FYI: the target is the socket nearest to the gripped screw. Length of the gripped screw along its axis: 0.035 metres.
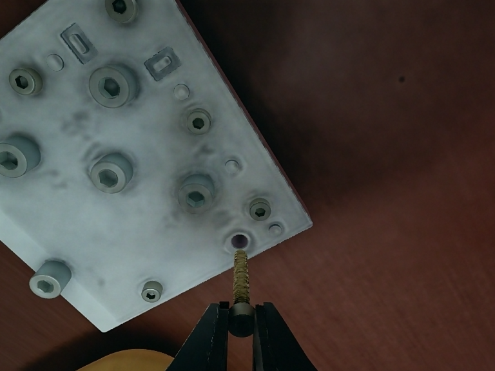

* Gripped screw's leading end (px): (240,253)
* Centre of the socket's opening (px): (239,241)
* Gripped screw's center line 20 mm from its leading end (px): (241,290)
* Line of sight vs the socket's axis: 34°
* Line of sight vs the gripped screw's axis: 34°
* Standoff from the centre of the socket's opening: 12 mm
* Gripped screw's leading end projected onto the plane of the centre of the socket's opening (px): (240,235)

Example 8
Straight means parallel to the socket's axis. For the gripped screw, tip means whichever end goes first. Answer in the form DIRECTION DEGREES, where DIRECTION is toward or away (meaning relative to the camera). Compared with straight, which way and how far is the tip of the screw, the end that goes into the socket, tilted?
away 3

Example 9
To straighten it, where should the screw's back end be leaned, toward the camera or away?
It should be leaned away from the camera.

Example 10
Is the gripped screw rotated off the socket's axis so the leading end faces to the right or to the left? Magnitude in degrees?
1° left

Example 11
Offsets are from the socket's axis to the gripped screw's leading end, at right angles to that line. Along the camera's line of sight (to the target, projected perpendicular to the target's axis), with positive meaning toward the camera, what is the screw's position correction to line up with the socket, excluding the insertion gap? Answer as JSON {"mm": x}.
{"mm": -3}

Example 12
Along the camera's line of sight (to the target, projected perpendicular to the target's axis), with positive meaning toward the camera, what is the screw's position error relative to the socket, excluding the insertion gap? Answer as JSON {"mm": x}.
{"mm": 3}
